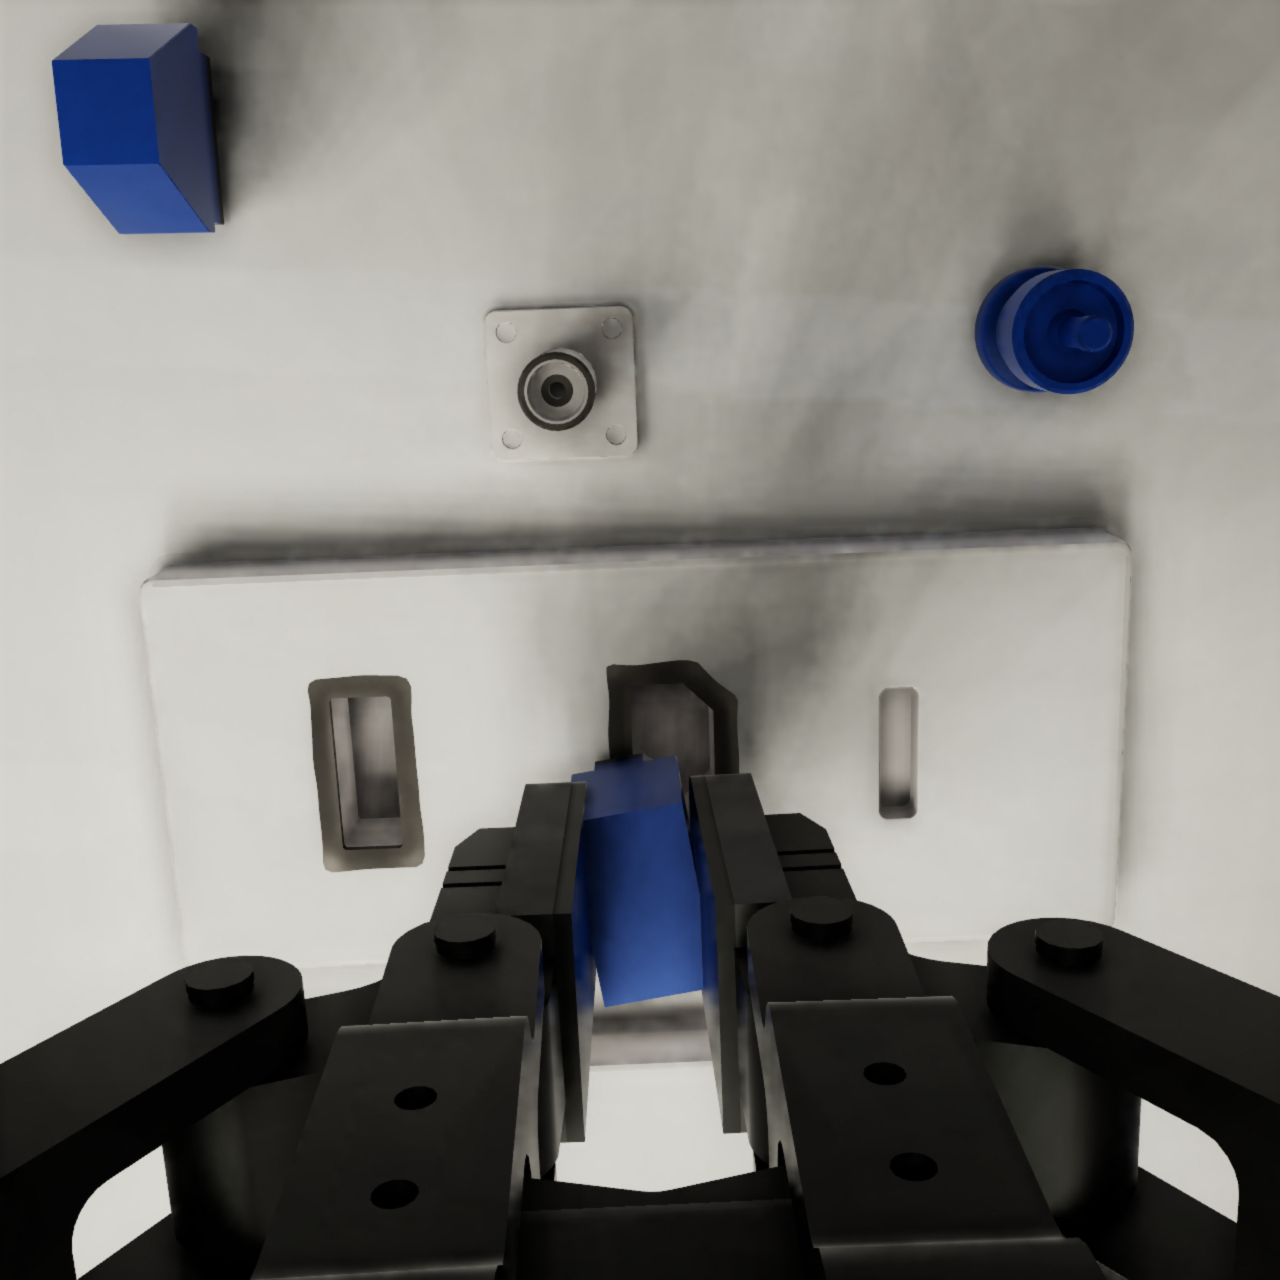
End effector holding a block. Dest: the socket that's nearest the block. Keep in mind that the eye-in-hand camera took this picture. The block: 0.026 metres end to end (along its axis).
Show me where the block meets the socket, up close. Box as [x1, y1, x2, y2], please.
[400, 560, 850, 1010]
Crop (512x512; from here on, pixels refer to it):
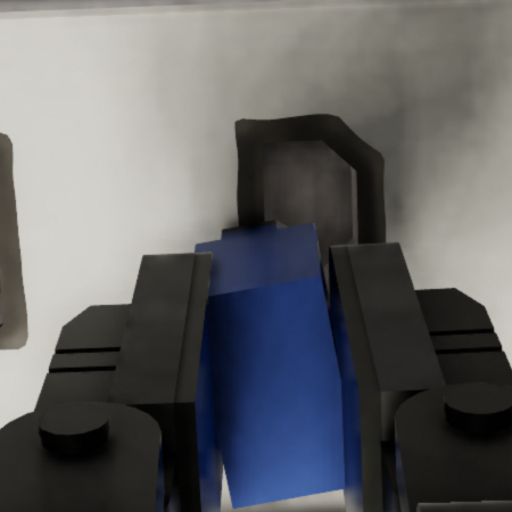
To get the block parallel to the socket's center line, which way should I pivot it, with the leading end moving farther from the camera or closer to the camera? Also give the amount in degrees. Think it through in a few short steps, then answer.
Leading end at (272, 294)
20 mm back along its center line: (275, 367)
If it were straight, that would be at (276, 370)
The difference has a component of 3.3 px closer to the camera
At about 9.84 px/mm, that's 3.3 / 9.84 = 0.3 mm
Its rear end leans asin(0.3 / 20) = 1° that way, so its leading end points farther from the camera
Final answer: 1° closer
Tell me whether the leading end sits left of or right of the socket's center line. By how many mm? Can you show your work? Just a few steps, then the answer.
Leading end at (272, 294), socket at (311, 225)
Gap along the axis ≈ 0.7 mm
Pushed straight in, it lands at (272, 292)
Its miss has a component of 43.7 px left
Scale that way ≈ 9.37 px/mm
Offset = 43.7 / 9.37 = 4.7 mm
Final answer: 4.7 mm left
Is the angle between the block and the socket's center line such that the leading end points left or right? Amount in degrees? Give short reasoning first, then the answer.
Leading end at (272, 294)
20 mm back along its center line: (275, 367)
If it were straight, that would be at (276, 370)
The difference has a component of 0.5 px left
At about 10.57 px/mm, that's 0.5 / 10.57 = 0.0 mm
Its rear end leans asin(0.0 / 20) = 0° that way
Final answer: 0°
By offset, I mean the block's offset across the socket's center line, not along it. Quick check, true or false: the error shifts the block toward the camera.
False
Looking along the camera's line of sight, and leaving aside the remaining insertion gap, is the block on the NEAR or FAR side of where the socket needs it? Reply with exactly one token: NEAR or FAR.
FAR
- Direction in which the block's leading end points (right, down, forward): [-0.01, -0.22, 0.98]
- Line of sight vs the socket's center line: 19°
